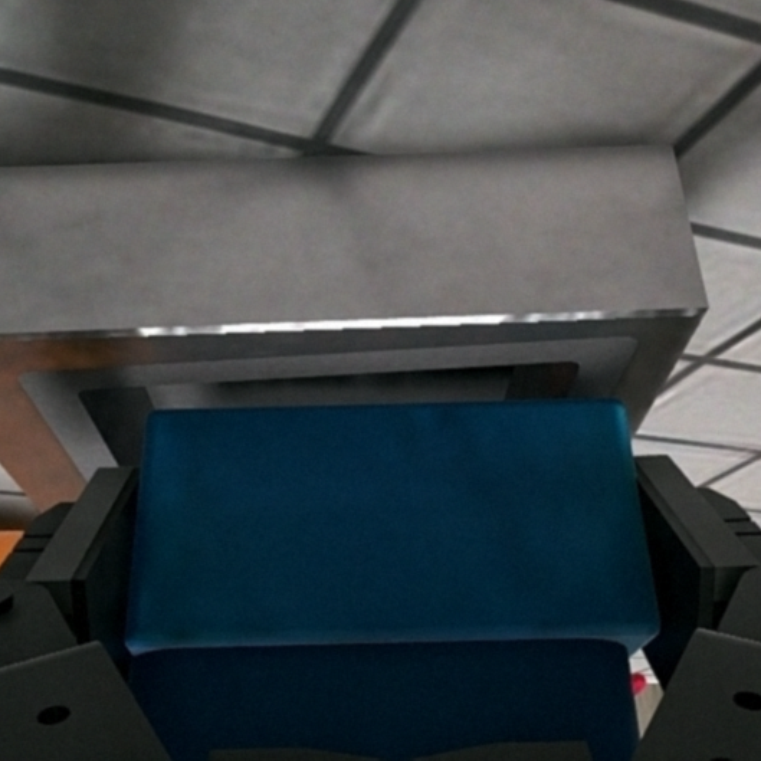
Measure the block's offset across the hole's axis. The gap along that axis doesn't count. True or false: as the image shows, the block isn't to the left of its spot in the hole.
True

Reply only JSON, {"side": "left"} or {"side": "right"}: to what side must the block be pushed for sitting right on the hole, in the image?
{"side": "left"}

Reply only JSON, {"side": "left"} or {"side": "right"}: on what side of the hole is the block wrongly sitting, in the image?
{"side": "right"}

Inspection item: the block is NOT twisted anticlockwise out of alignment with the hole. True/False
True

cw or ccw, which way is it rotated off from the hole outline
cw

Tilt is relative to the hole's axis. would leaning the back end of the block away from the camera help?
yes

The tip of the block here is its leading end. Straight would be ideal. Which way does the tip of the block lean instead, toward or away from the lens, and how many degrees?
Away from the lens, 2°
